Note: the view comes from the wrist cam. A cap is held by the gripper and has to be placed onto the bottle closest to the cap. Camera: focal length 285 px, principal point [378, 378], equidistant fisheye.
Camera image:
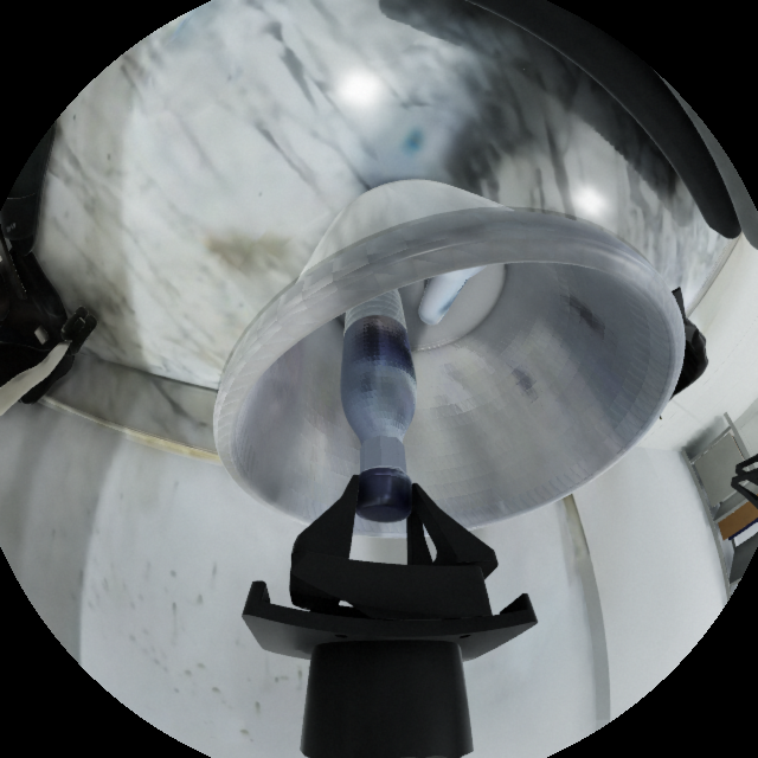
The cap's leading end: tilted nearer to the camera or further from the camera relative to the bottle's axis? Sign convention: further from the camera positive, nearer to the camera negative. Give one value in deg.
7
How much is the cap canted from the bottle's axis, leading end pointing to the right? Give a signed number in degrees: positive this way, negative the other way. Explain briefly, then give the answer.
Leading end at [384, 479]
20 mm back along its center line: [382, 508]
If it were straight, that would be at [385, 509]
The difference has a component of 3.4 px to the left
At about 1.71 px/mm, that's 3.4 / 1.71 = 2.0 mm
Its back end leans asin(2.0 / 20) = 6° that way, so its leading end points to the right
Final answer: 6
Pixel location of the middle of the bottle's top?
[383, 475]
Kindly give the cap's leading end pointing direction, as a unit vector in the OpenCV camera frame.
[0.06, -0.64, 0.77]
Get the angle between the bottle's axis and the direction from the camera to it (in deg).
66 deg
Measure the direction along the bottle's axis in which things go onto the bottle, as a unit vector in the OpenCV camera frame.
[-0.04, -0.72, 0.69]
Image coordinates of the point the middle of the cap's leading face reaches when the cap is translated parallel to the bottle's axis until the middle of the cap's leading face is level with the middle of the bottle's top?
[383, 475]
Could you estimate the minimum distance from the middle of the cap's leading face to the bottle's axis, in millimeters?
0.2 mm
